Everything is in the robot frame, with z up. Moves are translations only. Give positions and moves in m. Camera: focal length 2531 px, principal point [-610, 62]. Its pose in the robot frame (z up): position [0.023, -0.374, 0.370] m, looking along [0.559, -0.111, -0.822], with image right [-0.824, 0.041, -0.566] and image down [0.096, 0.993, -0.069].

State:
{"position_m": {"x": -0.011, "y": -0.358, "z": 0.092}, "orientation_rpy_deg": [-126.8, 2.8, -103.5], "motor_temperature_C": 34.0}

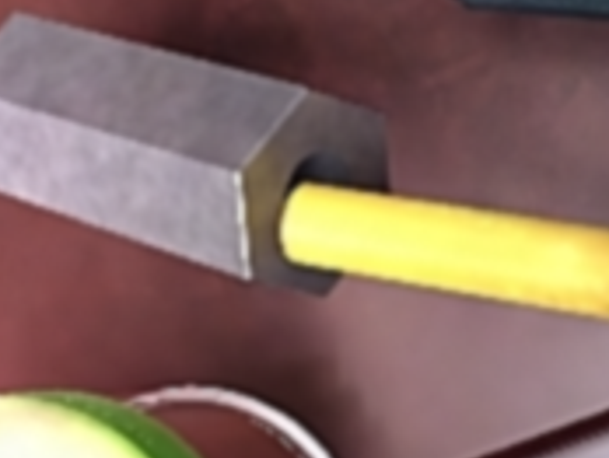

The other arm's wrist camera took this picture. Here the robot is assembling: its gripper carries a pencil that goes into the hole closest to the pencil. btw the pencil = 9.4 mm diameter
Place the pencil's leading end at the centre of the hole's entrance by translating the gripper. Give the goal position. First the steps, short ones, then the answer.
Now at {"x": -0.011, "y": -0.358, "z": 0.092}
Move by {"x": -0.001, "y": -0.003, "z": -0.005}
x: -0.011 - 0.001 = -0.012
y: -0.358 - 0.003 = -0.361
z: 0.092 - 0.005 = 0.087
Answer: {"x": -0.012, "y": -0.361, "z": 0.087}
